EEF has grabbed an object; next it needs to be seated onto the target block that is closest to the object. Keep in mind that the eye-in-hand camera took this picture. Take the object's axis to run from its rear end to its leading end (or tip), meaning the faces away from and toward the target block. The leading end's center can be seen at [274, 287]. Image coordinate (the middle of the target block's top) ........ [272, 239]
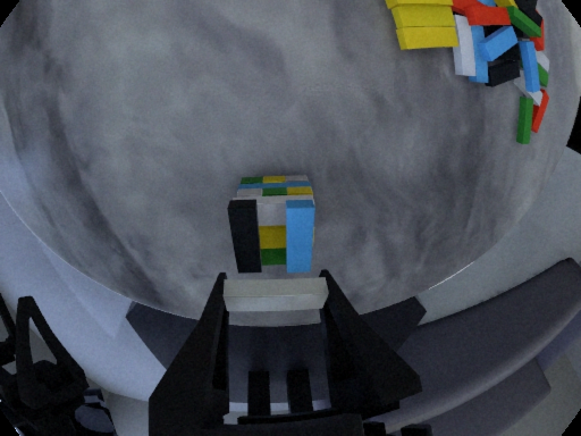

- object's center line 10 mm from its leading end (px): [276, 304]
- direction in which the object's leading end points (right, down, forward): [-0.10, -0.67, 0.74]
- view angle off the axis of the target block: 37.0°
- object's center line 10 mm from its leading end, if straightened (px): [275, 302]
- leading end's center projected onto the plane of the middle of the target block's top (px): [273, 238]
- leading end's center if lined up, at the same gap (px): [274, 287]
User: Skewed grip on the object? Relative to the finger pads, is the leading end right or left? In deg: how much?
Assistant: 0.5° right
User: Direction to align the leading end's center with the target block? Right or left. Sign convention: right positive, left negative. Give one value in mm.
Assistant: -0.2
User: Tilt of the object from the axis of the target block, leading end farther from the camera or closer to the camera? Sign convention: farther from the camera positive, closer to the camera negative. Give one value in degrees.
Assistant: -10.1
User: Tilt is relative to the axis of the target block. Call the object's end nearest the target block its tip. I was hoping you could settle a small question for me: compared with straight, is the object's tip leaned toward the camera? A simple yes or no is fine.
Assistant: Yes
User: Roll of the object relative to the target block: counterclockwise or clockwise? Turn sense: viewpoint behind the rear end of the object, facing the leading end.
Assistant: clockwise
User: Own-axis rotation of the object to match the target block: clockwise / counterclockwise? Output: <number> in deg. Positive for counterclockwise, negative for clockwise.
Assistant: 3.8
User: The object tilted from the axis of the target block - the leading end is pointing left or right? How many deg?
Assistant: 1.7° left
